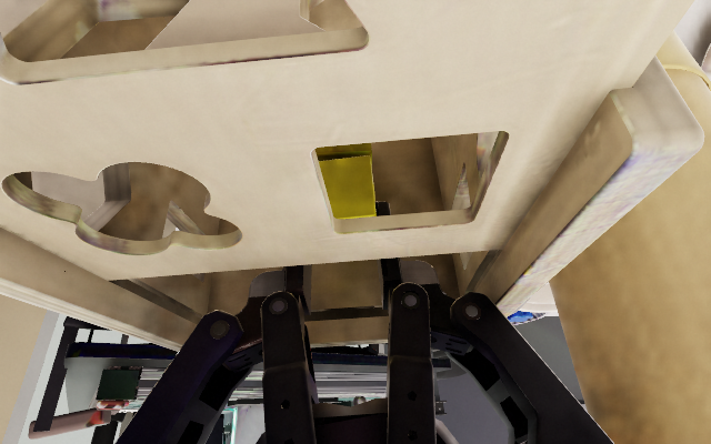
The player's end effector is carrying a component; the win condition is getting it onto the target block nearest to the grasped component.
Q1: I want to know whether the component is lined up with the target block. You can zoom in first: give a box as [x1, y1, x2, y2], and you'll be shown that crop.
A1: [280, 110, 400, 230]
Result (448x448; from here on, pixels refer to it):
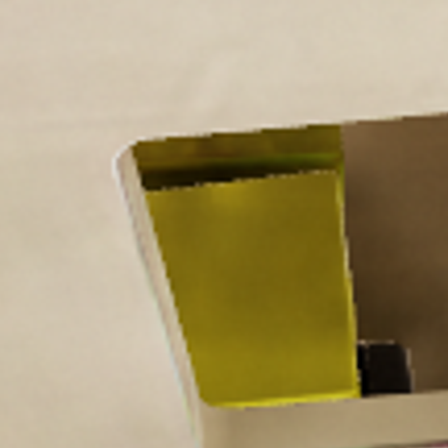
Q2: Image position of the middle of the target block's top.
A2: [221, 240]
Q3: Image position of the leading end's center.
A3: [220, 260]
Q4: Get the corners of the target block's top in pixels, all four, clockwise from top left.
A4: [83, 170], [346, 158], [340, 300], [114, 311]
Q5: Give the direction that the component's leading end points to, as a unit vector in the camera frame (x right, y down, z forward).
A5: [-0.06, -0.88, 0.48]
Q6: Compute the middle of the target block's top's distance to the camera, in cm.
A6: 17.1 cm
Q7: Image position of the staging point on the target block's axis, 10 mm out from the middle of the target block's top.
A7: [223, 310]
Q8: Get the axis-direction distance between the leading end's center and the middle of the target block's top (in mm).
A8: 5.6 mm
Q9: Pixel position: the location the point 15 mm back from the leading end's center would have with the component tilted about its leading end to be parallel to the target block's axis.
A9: [224, 372]
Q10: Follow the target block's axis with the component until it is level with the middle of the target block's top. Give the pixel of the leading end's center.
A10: [218, 220]
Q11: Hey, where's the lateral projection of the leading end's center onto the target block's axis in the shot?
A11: [222, 279]
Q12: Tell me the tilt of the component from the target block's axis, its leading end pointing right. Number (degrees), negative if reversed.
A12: -1
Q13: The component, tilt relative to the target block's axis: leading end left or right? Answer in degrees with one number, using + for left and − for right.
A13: 1
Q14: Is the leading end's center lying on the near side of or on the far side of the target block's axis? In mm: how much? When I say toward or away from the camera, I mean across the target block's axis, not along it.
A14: Near side, 4.0 mm
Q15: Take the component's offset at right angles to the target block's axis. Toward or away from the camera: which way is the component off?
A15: Toward the camera
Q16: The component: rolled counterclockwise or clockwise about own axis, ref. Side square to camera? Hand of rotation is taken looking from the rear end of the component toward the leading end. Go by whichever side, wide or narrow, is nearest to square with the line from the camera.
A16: Counterclockwise
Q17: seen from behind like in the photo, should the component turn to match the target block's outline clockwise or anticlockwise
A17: clockwise
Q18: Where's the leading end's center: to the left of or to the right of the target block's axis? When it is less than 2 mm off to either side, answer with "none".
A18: none
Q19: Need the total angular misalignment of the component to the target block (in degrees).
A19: 1°
